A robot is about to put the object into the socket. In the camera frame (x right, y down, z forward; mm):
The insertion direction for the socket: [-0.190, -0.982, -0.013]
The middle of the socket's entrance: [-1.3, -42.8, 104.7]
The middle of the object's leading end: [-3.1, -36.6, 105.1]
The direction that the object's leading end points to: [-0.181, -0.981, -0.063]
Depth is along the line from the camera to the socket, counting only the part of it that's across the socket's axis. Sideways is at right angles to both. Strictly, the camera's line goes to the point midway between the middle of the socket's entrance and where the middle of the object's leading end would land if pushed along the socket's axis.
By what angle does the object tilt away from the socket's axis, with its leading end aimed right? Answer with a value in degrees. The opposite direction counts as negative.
1
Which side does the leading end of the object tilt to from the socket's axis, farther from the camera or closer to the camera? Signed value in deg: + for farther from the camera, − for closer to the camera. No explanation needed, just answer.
-3
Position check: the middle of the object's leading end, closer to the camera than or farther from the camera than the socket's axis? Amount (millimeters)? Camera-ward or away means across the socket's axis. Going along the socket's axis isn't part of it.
0 mm
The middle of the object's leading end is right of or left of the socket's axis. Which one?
Left
